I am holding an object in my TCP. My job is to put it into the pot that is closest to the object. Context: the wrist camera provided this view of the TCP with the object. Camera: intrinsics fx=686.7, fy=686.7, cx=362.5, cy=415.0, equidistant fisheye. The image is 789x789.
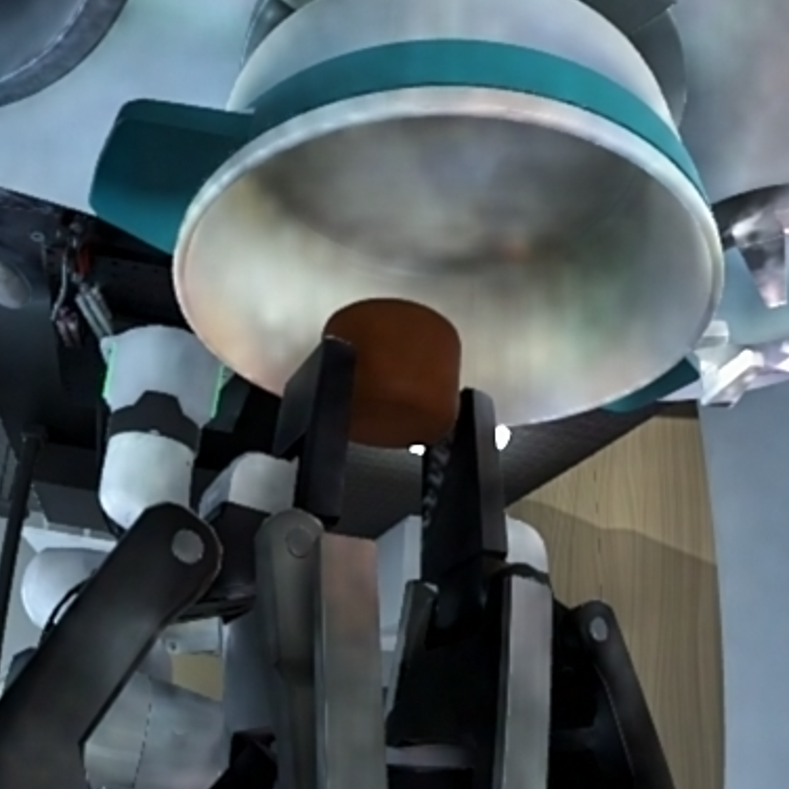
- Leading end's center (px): x=392, y=330
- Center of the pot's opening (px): x=448, y=320
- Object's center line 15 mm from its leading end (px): x=386, y=389
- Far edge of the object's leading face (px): x=394, y=361
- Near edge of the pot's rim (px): x=463, y=117
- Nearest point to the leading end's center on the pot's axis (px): x=448, y=332
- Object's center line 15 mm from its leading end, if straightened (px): x=390, y=390
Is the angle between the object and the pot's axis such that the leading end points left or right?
Right
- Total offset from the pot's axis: 12.4 mm
